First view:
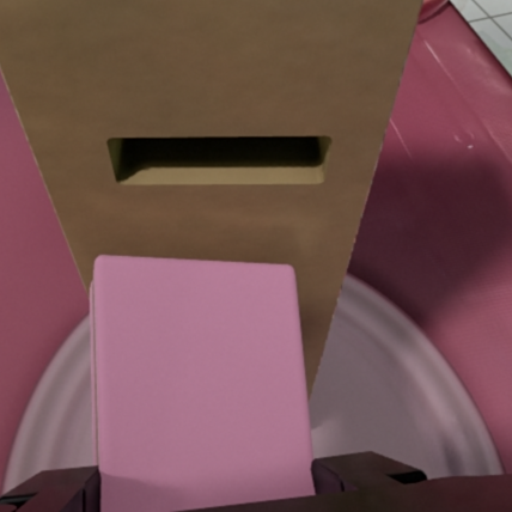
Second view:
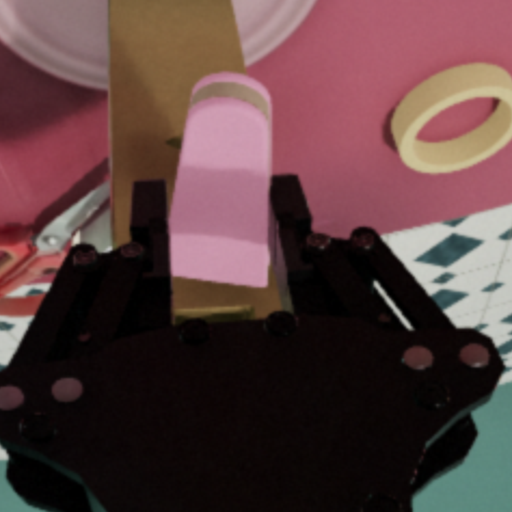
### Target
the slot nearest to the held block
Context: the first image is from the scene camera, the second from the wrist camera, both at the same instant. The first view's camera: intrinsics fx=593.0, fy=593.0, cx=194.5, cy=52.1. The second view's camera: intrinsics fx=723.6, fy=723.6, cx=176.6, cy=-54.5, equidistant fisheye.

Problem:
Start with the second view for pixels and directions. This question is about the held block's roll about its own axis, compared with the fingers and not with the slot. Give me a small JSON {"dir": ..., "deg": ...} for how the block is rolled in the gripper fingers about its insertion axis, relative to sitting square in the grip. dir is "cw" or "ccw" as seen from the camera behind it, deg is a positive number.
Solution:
{"dir": "cw", "deg": 12}
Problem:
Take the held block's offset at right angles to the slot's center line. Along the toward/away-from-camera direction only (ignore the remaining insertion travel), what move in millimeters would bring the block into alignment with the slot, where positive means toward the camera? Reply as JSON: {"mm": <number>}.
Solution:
{"mm": 14.6}
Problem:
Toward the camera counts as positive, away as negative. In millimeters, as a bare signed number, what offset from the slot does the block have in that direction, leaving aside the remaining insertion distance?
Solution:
-14.6
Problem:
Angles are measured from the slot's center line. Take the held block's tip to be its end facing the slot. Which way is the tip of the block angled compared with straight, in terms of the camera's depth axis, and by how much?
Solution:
Away from the camera, 3°
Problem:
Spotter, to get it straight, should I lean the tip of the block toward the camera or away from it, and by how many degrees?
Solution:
Toward the camera, 3°
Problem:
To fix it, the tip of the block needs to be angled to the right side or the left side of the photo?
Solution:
It needs to be angled to the left side.
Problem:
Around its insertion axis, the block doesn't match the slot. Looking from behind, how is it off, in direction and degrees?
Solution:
Clockwise by 14°
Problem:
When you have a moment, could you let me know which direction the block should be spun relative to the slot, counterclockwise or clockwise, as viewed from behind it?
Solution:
Counterclockwise
